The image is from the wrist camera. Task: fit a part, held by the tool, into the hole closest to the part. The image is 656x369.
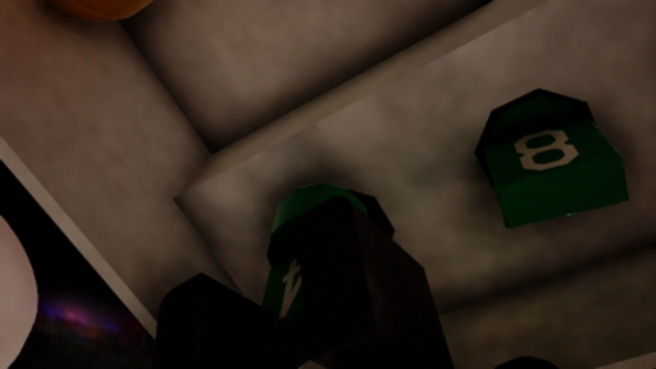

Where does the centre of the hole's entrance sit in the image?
x=341, y=232

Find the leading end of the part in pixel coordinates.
x=323, y=218

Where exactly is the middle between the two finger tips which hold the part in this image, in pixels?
x=290, y=283

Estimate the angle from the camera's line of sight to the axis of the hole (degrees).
32.1°

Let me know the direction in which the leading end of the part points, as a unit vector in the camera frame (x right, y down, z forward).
[0.06, -0.50, 0.87]

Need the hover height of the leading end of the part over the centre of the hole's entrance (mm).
3.3 mm

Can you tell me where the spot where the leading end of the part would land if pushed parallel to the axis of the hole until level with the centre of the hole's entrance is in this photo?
x=326, y=209

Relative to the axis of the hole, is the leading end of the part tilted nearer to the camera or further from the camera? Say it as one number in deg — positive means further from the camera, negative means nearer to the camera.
-2.2

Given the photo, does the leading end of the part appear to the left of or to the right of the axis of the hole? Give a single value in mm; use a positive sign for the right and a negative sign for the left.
-3.7

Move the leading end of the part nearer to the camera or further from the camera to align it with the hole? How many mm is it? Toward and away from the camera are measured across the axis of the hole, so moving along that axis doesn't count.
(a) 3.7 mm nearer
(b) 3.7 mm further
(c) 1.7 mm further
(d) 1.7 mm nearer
b

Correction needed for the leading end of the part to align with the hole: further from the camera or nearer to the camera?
Further

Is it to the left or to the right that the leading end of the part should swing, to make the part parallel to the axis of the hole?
Right
